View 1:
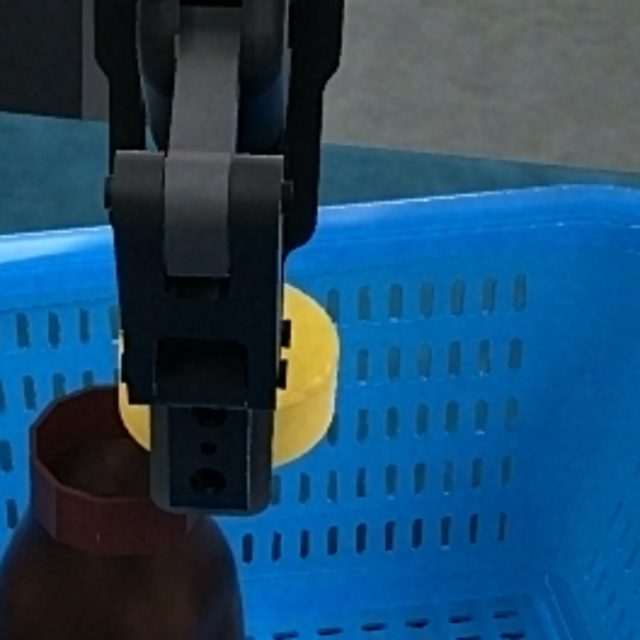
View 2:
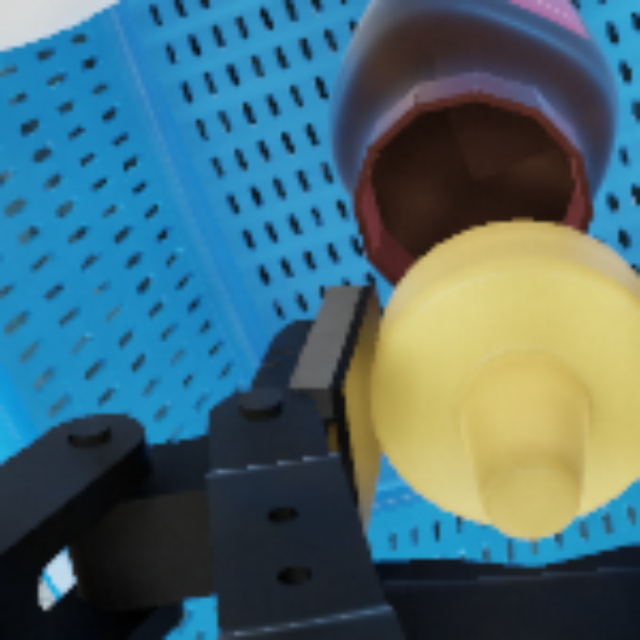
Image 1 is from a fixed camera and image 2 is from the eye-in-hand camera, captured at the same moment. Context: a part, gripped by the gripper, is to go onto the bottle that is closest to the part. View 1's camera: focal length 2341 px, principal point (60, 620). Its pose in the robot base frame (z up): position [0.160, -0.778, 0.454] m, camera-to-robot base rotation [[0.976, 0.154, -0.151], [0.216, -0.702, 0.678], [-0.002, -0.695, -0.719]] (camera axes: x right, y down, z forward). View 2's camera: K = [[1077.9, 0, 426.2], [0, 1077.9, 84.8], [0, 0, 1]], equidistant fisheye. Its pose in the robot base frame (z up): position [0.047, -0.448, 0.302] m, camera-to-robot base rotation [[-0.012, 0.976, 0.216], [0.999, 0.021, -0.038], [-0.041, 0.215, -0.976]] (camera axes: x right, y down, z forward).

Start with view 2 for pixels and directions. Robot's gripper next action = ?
Shift the part 6 mm left and 20 mm closer to the camera. Then slide it straight on.

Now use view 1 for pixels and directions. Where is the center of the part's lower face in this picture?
(226, 402)

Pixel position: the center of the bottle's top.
(118, 441)

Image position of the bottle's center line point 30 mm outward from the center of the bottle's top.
(121, 318)

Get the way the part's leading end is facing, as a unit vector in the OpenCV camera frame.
[0.02, 0.70, 0.72]

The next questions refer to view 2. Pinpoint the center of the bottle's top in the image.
(473, 209)

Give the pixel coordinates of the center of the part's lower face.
(519, 352)

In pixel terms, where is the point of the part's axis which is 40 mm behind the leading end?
(532, 505)

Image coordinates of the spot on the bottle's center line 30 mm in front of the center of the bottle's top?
(473, 291)

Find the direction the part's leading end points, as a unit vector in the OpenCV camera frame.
[0.04, -0.20, 0.98]

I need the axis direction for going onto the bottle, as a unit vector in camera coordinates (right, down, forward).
[0.04, -0.22, 0.98]

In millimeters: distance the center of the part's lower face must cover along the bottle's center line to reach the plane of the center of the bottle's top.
7 mm

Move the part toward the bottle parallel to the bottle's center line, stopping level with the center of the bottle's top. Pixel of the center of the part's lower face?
(517, 331)

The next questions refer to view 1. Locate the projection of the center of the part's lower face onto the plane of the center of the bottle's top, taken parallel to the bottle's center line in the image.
(224, 431)
